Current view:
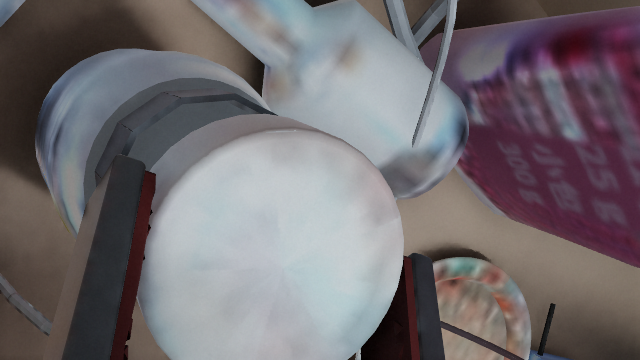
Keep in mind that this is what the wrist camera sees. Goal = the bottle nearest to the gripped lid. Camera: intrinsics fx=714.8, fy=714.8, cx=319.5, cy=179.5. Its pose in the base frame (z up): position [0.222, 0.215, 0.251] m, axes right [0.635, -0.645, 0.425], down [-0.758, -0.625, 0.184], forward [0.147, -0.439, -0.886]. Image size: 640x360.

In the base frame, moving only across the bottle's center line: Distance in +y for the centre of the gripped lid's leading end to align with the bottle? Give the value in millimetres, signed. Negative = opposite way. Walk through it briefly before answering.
Move right ≈ -5.0 mm, along [0.70, -0.71, 0.00]
Move down in the image ≈ -6.5 mm, along [-0.71, -0.70, 0.00]
y: -5.0 × -0.71 + -6.5 × -0.7 = 8.1 mm
Answer: 8.1
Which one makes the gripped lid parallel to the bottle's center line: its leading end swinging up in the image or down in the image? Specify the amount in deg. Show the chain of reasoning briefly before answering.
Leading end at (251, 235)
10 mm back along its center line: (266, 250)
If it were straight, that would be at (268, 248)
The difference has a component of 1.8 px down in the image
At about 4.92 px/mm, that's 1.8 / 4.92 = 0.4 mm
Its back end leans asin(0.4 / 10) = 2° that way, so its leading end points up in the image
Answer: down, 2°
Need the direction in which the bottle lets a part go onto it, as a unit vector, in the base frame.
[0.00, 0.00, -1.00]
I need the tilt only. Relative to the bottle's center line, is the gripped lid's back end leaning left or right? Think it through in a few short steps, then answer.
Leading end at (251, 235)
10 mm back along its center line: (266, 250)
If it were straight, that would be at (268, 248)
The difference has a component of 2.7 px left
At about 4.84 px/mm, that's 2.7 / 4.84 = 0.6 mm
Its back end leans asin(0.6 / 10) = 3° that way, so its leading end points right
Answer: left
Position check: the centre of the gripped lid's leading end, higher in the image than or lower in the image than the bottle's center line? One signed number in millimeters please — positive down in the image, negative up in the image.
6.5
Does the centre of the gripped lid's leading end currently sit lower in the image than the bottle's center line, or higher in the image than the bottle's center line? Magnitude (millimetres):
lower, 6.5 mm
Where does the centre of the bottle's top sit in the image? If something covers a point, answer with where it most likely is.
(215, 198)
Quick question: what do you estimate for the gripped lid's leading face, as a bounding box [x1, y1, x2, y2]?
[124, 112, 362, 350]
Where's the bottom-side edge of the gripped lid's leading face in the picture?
(252, 349)
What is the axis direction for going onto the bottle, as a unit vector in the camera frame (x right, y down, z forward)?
[-0.42, -0.18, 0.89]
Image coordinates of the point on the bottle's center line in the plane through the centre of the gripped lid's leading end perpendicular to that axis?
(227, 207)
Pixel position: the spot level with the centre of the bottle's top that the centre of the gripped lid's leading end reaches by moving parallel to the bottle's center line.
(237, 225)
